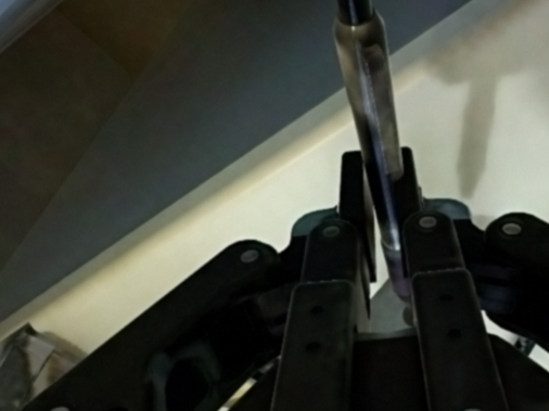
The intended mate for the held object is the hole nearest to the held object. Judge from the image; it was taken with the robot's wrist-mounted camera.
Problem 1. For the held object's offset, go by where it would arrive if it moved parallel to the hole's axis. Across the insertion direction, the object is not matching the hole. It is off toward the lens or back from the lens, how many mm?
Toward the lens, 1.4 mm.

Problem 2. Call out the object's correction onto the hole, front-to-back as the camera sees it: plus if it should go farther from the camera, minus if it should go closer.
+1.4 mm

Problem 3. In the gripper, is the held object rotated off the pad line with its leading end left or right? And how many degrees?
Right, 1 deg

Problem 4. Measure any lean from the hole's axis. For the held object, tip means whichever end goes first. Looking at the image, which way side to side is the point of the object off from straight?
Left

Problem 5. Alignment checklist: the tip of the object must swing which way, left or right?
right
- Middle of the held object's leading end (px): [408, 301]
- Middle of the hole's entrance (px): [416, 314]
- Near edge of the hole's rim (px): [420, 326]
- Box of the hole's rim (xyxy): [402, 301, 429, 327]
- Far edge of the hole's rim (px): [411, 302]
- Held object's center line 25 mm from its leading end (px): [403, 271]
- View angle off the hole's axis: 24 deg
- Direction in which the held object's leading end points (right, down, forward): [0.07, 0.49, 0.87]
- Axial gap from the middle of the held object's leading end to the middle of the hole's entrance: 17.9 mm
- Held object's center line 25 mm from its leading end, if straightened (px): [398, 272]
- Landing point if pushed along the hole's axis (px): [414, 318]
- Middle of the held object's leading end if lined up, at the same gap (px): [410, 297]
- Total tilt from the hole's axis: 5 deg
